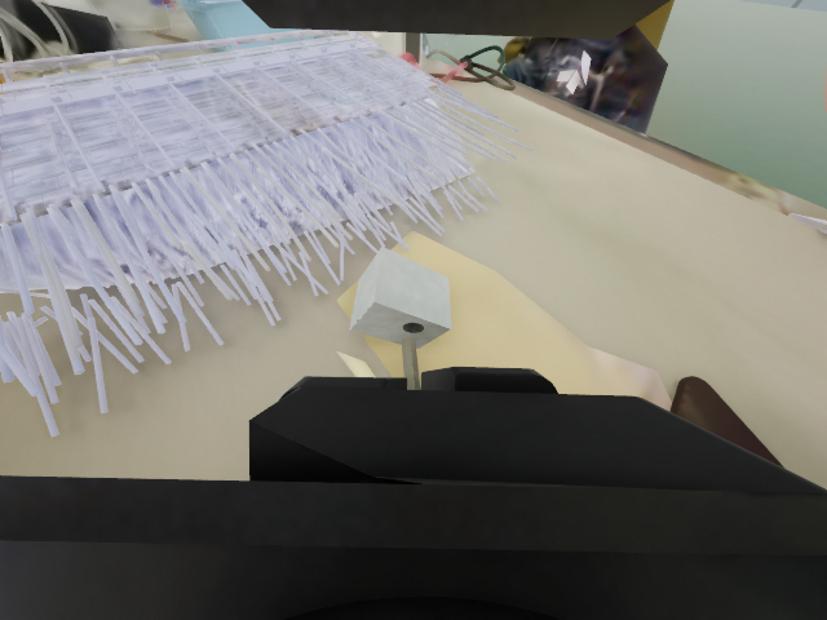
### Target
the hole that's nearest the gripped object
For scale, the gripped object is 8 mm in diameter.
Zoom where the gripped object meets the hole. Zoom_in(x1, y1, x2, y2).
zoom_in(340, 290, 470, 420)
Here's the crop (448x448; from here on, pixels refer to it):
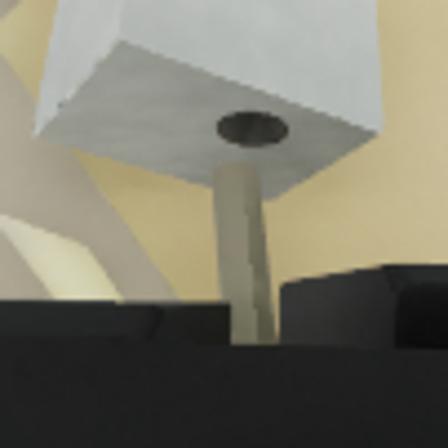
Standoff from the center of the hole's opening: 6.3 mm
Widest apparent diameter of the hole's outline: 63 px
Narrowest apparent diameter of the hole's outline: 31 px
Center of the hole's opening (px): (252, 129)
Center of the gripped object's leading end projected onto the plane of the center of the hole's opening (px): (236, 138)
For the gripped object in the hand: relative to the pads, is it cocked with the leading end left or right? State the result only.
Left
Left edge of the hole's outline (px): (220, 128)
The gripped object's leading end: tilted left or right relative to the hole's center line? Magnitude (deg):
Left, 7 degrees
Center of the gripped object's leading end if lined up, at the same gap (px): (251, 164)
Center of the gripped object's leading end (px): (234, 171)
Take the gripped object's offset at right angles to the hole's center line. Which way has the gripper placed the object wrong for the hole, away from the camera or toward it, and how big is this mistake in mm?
Away from the camera, 3.1 mm.
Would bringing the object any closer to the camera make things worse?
No
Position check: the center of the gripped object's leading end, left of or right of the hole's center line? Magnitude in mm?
Left, 2.6 mm
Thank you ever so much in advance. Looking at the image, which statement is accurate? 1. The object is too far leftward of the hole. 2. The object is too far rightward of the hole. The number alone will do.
1
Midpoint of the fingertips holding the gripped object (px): (254, 339)
